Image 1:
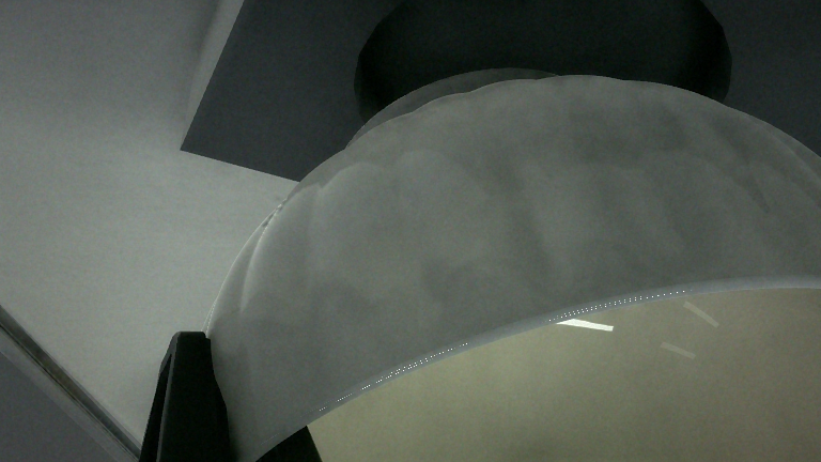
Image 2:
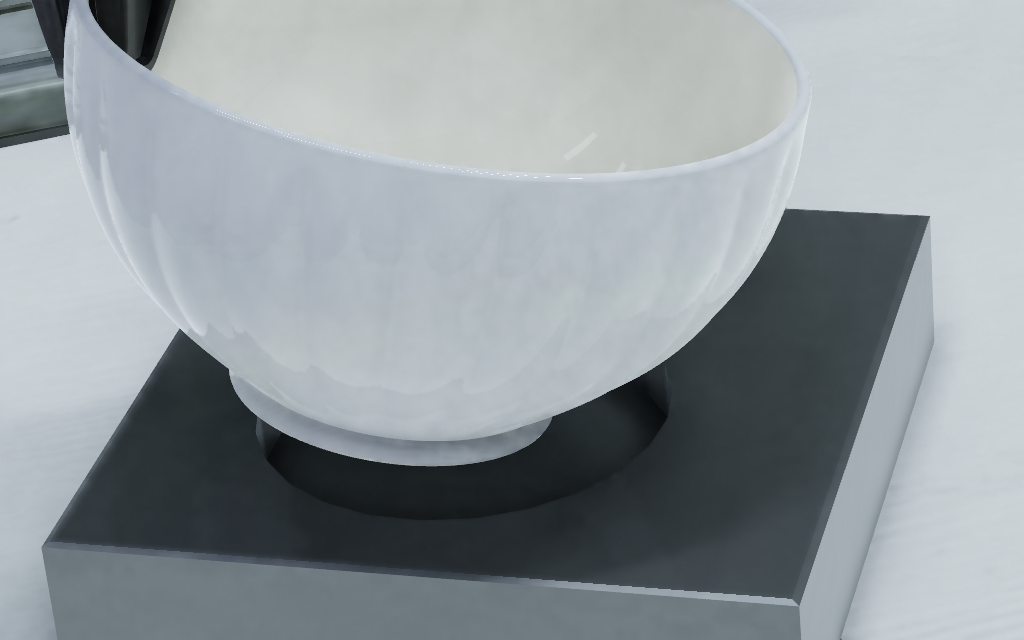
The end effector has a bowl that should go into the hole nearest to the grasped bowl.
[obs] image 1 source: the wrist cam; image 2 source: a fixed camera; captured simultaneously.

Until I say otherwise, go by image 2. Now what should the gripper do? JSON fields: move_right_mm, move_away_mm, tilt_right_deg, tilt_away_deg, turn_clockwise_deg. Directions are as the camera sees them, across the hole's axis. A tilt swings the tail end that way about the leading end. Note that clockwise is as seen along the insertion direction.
{"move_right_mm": 11.8, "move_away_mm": 10.5, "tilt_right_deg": -13, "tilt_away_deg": -5, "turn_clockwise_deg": 0}
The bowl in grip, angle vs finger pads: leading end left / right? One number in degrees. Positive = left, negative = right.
3.4
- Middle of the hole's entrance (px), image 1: [538, 94]
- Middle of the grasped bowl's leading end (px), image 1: [470, 166]
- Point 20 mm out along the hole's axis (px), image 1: [543, 180]
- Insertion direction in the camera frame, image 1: [0.03, -0.86, 0.52]
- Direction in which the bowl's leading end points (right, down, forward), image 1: [-0.21, -0.81, 0.55]
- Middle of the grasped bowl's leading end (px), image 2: [391, 390]
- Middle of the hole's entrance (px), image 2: [463, 404]
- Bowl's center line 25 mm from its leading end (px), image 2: [411, 255]
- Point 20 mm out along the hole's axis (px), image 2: [452, 303]
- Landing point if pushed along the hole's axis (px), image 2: [397, 444]
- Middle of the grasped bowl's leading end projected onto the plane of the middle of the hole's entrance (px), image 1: [470, 123]
